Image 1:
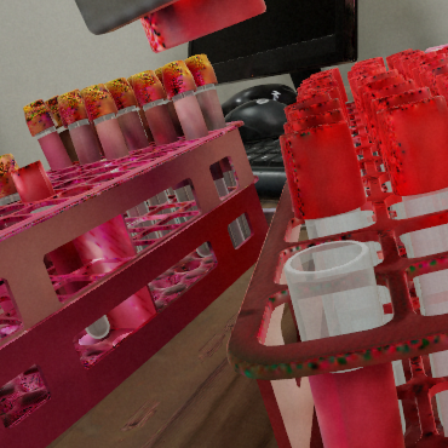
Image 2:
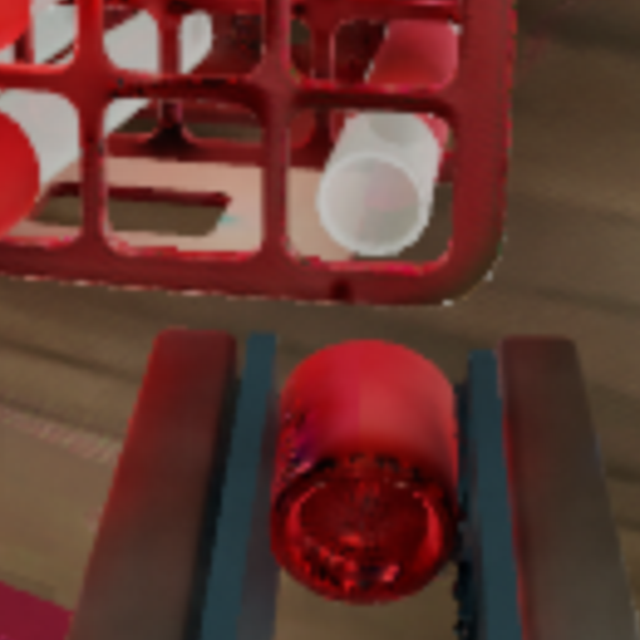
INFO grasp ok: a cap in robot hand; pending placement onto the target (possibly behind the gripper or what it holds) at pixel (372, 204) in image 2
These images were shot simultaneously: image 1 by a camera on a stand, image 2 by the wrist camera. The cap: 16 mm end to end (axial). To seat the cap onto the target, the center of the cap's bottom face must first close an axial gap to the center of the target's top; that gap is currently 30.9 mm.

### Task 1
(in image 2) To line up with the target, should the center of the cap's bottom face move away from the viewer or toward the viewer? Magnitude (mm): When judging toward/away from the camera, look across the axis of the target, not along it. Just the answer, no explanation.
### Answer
6 mm toward
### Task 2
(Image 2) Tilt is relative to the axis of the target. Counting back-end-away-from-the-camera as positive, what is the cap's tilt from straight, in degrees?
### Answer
4.1 degrees
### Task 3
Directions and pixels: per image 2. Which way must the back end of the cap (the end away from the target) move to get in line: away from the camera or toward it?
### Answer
Toward it
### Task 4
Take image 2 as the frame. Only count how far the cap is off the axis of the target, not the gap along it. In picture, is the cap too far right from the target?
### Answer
Yes
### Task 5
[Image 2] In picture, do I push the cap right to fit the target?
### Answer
No
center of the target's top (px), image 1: (326, 256)
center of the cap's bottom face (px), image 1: (210, 32)
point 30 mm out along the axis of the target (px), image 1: (269, 24)
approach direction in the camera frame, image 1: [0.26, 0.96, 0.12]
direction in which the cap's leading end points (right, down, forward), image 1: [0.36, 0.92, 0.18]
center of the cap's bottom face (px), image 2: (367, 414)
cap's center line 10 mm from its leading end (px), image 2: (365, 486)
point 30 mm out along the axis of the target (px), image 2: (333, 332)
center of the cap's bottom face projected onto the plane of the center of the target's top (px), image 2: (400, 269)
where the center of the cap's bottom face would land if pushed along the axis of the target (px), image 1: (272, 274)
